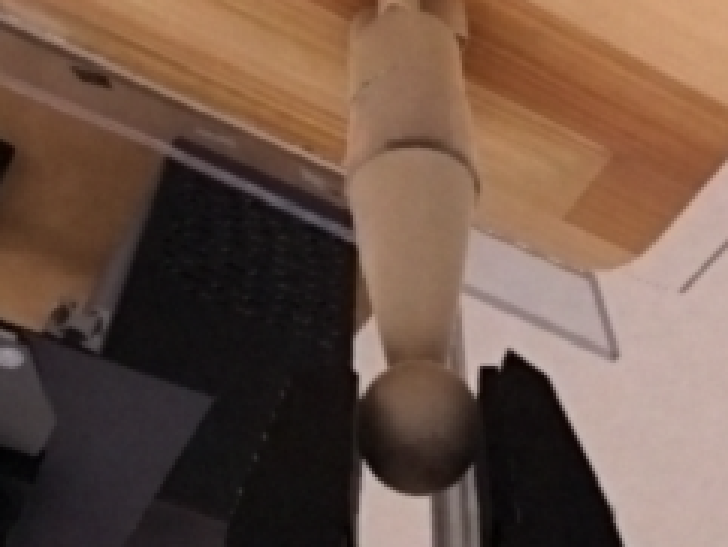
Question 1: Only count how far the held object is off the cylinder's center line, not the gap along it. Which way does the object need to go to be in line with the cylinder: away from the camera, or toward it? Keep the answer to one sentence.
It needs to go away from the camera.
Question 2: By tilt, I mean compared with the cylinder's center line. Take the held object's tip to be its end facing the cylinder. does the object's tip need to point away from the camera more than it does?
yes
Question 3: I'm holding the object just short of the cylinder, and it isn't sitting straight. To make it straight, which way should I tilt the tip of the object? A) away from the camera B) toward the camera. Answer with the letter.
A
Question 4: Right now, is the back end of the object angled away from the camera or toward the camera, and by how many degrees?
Away from the camera, 10 degrees
